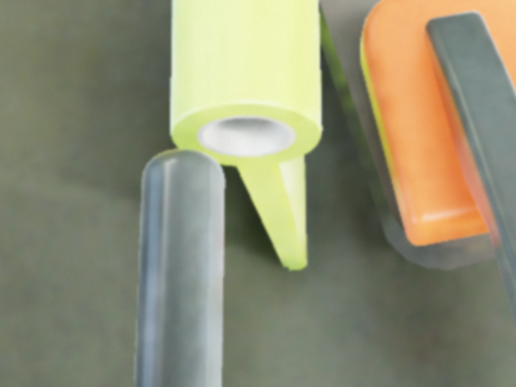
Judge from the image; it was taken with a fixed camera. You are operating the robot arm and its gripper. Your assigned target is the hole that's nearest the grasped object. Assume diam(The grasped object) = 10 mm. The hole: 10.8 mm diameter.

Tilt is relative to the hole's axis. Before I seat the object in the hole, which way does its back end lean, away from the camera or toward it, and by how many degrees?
Toward the camera, by 2 degrees.
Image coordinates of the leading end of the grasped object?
x=184, y=158
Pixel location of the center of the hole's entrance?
x=246, y=136
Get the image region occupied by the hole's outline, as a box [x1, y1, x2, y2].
[202, 117, 290, 154]
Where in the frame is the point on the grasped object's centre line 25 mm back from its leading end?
x=178, y=353
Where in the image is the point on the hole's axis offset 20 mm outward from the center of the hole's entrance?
x=247, y=290
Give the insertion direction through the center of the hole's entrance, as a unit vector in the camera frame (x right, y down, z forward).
[-0.03, -0.93, 0.36]
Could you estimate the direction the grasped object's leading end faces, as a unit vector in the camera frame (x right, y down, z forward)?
[-0.02, -0.92, 0.39]
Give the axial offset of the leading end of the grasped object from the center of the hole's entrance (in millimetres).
3 mm
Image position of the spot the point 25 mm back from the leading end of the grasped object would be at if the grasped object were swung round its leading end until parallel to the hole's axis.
x=181, y=354
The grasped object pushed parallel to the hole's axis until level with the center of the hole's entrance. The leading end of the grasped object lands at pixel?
x=184, y=137
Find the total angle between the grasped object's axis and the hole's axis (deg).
2°
